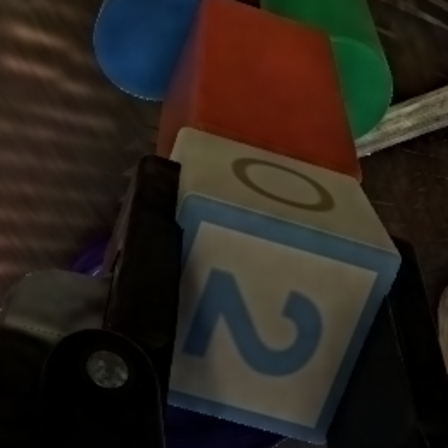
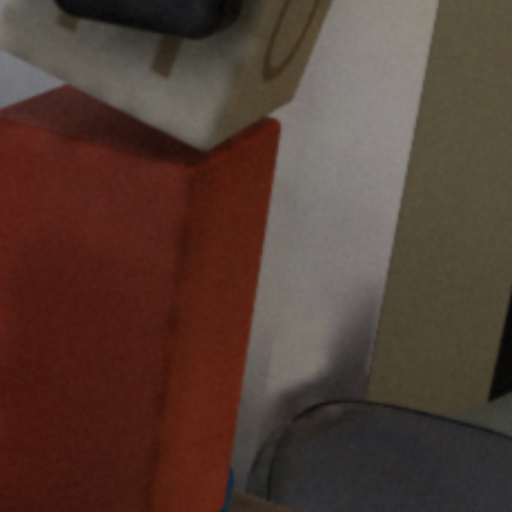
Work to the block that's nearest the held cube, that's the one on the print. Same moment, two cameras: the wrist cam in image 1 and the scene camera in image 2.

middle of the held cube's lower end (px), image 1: x=240, y=233
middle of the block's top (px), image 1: x=249, y=220
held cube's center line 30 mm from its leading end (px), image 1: x=258, y=325
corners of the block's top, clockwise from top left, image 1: x=196, y=122, x=366, y=177, x=296, y=308, x=139, y=260
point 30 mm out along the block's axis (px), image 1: x=252, y=345
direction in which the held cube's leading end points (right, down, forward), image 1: [-0.03, -0.26, 0.97]
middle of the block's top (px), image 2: x=136, y=115
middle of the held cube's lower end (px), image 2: x=148, y=77
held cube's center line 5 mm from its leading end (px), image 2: x=160, y=41
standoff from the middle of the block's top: 5 mm
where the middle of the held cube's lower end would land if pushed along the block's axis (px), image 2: x=143, y=113
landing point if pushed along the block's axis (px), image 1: x=239, y=216
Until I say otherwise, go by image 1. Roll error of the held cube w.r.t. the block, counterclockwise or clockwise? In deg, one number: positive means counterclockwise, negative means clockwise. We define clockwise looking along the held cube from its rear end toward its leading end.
1
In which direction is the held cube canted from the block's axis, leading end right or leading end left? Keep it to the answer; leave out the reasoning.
left
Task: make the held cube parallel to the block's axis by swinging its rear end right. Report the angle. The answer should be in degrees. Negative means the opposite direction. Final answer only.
-5
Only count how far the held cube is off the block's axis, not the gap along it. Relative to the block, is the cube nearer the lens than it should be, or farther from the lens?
Nearer
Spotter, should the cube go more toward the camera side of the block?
No
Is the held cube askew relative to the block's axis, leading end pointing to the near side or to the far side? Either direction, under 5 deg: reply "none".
far side
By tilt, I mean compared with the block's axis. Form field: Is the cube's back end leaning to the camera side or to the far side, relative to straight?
The back end leans 12° to the camera side.
